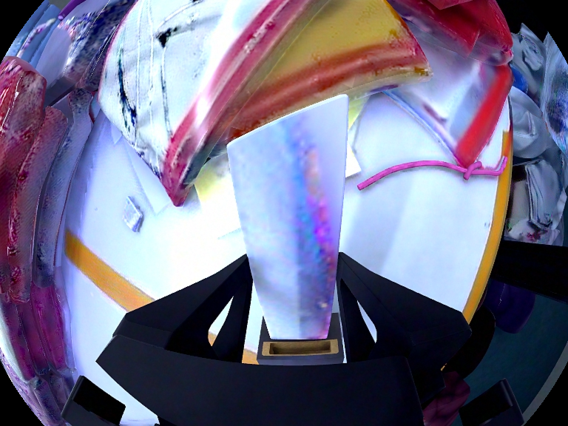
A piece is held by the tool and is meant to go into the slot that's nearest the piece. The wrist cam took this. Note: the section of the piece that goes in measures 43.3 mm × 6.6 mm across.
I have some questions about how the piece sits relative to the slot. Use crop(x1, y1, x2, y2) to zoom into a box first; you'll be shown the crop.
crop(160, 106, 480, 426)
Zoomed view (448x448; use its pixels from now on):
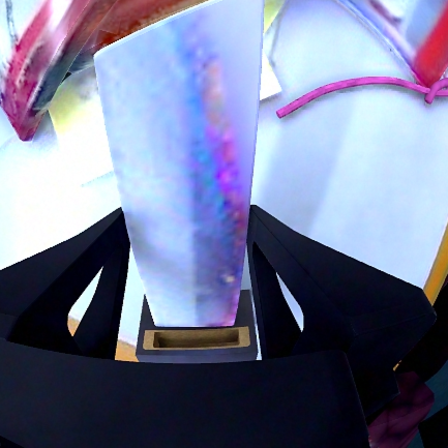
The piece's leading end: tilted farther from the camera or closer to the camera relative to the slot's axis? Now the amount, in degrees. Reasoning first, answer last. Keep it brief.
Leading end at [194, 322]
50 mm back along its center line: [194, 265]
If it were straight, that would be at [185, 266]
The difference has a component of 0.8 px closer to the camera
At about 1.78 px/mm, that's 0.8 / 1.78 = 0.4 mm
Its tail end leans asin(0.4 / 50) = 0° that way
So: 0°
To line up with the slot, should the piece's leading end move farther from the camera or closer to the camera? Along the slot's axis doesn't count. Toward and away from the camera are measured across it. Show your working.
Leading end at [194, 322], slot at [196, 339]
Gap along the axis ≈ 8.3 mm
Pushed straight in, it lands at [195, 329]
Its miss has a component of 10.3 px farther from the camera
Scale that way ≈ 1.52 px/mm
Offset = 10.3 / 1.52 = 6.8 mm
So: closer
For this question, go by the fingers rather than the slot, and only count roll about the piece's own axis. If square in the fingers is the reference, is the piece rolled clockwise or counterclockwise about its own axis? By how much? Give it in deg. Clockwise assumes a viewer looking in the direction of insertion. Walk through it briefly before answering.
Across its leading end, its midline runs from [155, 321] to [233, 321]
Square in the fingers, that would run from [155, 322] to [233, 321]
So it's rolled about 0°
So: 0°
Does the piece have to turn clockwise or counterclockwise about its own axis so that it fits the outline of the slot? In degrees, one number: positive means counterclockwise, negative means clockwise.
0
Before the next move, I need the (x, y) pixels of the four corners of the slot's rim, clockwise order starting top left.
[154, 332], [238, 329], [239, 345], [152, 347]
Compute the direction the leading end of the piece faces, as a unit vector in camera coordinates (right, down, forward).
[0.05, 0.88, 0.48]
